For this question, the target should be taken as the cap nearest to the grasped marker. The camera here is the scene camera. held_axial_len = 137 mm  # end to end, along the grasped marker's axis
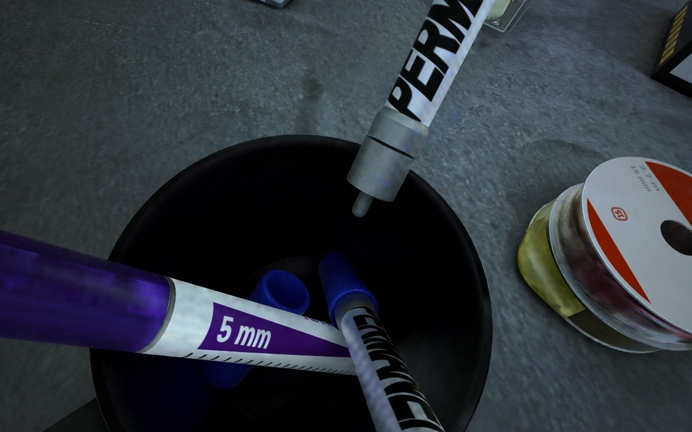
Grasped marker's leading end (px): (356, 216)
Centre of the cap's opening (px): (287, 289)
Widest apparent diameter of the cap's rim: 46 px
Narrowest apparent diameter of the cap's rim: 30 px
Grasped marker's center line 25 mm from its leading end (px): (402, 123)
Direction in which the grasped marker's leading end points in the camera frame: [-0.41, 0.85, 0.31]
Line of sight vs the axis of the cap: 51°
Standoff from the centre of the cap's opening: 35.5 mm
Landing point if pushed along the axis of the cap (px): (285, 302)
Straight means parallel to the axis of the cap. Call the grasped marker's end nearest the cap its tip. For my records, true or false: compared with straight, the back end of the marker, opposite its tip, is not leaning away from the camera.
False
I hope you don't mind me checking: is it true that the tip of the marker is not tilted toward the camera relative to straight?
No
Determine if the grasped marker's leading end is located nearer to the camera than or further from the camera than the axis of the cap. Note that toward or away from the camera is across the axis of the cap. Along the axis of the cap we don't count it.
Nearer
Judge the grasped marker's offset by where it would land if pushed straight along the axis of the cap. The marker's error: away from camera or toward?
Toward the camera.
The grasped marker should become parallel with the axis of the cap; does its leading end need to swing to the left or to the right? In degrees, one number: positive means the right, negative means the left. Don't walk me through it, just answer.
-12
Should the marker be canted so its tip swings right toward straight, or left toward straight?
Left
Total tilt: 13°
